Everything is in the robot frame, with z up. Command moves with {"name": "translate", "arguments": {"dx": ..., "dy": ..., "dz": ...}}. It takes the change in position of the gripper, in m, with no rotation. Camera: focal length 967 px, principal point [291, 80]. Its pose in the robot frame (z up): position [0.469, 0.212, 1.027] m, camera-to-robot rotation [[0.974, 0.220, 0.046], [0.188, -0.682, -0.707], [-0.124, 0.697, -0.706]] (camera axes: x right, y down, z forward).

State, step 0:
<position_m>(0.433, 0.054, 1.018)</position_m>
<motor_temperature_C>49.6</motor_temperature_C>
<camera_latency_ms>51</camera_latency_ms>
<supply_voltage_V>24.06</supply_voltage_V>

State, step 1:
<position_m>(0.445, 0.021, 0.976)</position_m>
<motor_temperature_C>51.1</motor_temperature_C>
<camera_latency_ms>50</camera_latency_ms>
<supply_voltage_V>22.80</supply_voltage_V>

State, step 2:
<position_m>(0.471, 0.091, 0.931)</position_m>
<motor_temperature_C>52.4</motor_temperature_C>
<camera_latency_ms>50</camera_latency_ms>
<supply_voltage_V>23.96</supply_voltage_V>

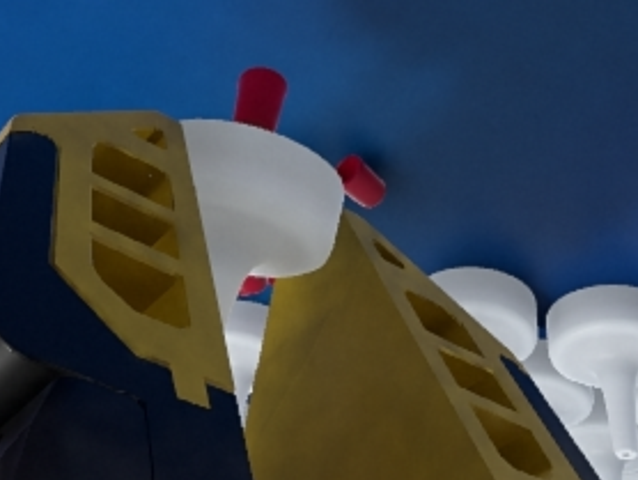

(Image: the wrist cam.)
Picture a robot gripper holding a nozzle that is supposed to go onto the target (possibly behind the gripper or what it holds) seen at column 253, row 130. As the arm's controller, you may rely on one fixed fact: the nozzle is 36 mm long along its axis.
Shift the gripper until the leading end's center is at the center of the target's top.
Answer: {"name": "translate", "arguments": {"dx": 0.000, "dy": 0.002, "dz": -0.007}}
